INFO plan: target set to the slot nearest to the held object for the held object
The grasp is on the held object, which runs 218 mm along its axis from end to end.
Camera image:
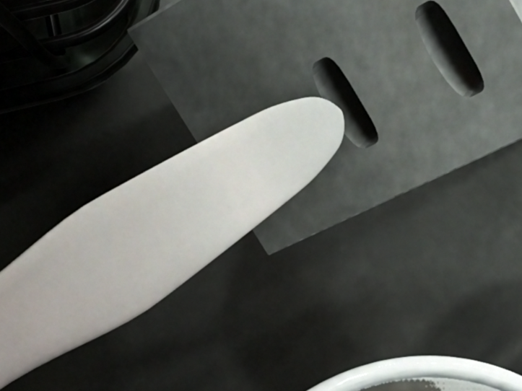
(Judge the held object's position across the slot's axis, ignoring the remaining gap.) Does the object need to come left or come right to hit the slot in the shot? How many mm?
Left, 5.3 mm

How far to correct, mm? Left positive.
5.3 mm

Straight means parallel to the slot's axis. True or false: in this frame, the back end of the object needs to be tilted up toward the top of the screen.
False

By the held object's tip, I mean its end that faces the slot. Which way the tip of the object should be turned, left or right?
It should be turned to the left.

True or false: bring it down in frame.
True

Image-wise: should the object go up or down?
Down

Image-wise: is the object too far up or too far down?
Too far up
